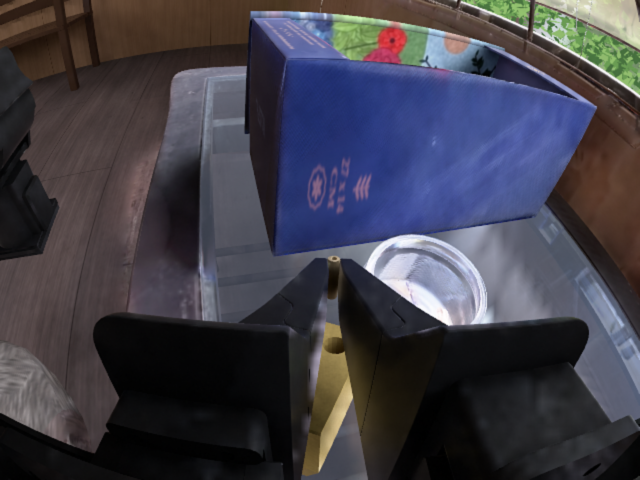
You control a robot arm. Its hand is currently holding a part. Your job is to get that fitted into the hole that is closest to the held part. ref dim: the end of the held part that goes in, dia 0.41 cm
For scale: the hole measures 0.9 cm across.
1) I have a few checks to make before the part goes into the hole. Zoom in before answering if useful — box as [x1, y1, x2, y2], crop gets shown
[240, 220, 400, 380]
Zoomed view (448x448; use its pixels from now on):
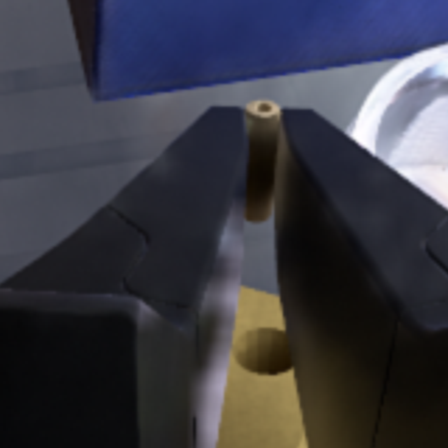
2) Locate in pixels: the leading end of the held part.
[255, 214]
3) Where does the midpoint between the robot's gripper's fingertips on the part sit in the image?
[251, 148]
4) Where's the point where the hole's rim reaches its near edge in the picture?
[265, 375]
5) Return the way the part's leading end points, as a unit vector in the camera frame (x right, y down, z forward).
[-0.04, 0.89, 0.46]
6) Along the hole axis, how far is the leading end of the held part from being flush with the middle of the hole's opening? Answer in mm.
18.2 mm
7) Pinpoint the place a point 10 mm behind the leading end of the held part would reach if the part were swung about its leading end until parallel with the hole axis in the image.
[259, 146]
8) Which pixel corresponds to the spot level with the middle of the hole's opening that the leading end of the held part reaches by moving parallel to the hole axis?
[250, 320]
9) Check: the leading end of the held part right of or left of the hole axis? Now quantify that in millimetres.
2.5 mm left
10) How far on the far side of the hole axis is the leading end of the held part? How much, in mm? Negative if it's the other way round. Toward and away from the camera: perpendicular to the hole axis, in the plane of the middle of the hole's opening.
+5.7
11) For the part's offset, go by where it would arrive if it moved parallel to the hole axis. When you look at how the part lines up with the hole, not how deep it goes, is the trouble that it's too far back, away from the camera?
Yes
